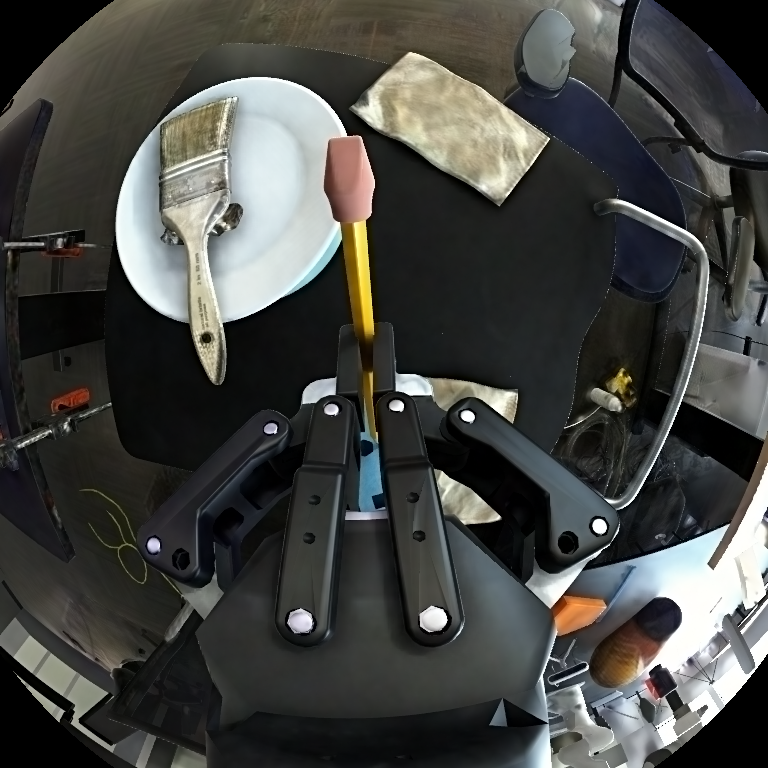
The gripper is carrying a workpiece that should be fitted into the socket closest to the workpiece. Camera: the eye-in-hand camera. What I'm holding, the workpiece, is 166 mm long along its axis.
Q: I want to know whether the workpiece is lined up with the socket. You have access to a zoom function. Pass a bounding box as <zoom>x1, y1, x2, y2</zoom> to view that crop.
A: <zoom>330, 390, 430, 490</zoom>
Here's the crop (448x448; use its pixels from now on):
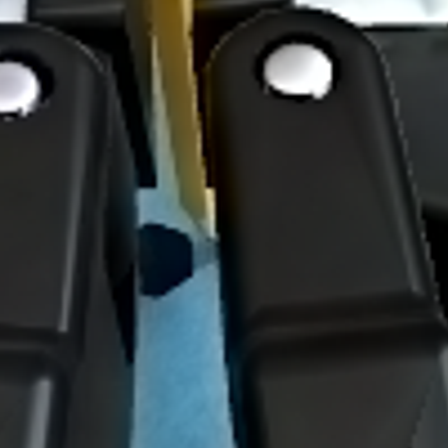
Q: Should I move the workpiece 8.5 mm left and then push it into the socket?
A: No. Swing the workpiece's tail end 6.0° to the far side, pivoting on its leading end. Then make that move, and push it straight in.
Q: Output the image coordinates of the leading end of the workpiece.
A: [211, 239]
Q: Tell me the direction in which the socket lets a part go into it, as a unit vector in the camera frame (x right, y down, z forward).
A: [0.05, 0.66, 0.75]
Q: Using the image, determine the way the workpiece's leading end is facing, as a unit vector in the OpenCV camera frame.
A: [0.03, 0.58, 0.81]
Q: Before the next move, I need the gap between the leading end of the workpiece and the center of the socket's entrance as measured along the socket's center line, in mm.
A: 0.4
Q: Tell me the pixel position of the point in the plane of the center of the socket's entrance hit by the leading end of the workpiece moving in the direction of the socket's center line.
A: [212, 240]
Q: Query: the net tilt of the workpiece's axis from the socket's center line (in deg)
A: 6.0
